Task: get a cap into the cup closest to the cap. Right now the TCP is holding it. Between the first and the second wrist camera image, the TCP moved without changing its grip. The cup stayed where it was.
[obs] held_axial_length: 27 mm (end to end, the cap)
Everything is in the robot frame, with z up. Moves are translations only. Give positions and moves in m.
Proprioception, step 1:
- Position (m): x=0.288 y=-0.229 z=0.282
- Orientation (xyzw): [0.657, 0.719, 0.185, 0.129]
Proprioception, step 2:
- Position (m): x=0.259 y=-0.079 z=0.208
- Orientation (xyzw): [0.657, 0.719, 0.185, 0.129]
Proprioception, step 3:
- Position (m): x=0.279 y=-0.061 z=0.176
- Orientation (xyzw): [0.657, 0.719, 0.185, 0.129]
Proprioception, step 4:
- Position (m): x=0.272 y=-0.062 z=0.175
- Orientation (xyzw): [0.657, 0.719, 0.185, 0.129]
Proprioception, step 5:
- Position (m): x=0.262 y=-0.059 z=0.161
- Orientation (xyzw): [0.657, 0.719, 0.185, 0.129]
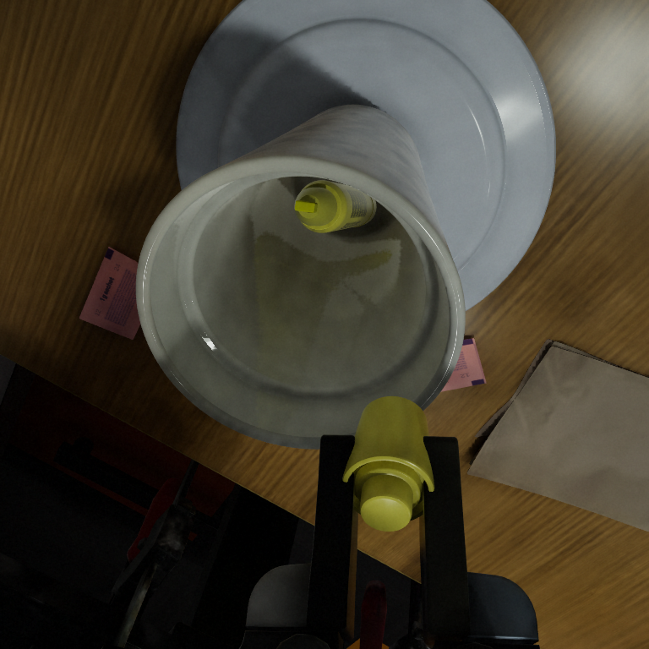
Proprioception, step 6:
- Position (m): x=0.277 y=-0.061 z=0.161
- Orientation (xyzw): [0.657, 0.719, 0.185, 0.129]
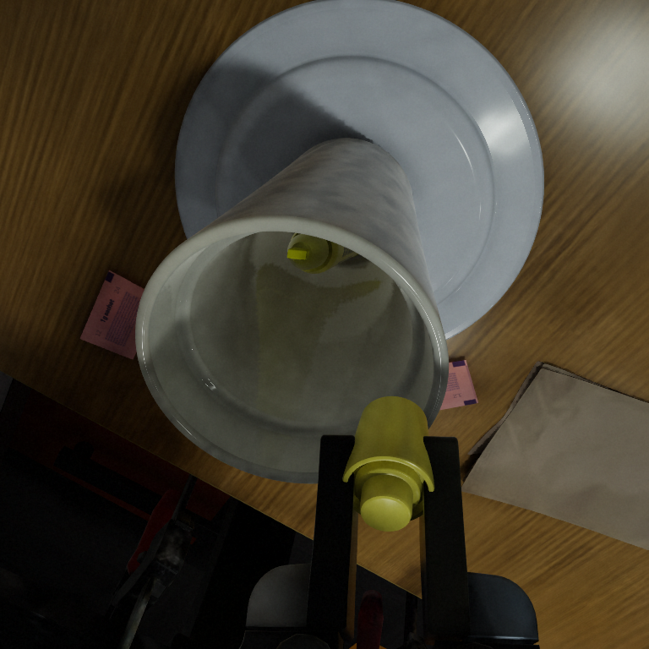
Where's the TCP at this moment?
x=0.277 y=-0.061 z=0.161
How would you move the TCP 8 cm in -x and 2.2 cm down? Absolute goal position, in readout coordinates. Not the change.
x=0.197 y=-0.061 z=0.139
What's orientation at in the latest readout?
[0.657, 0.719, 0.185, 0.129]
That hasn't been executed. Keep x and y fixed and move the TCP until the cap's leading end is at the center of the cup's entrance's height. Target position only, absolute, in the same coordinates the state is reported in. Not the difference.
x=0.277 y=-0.061 z=0.133
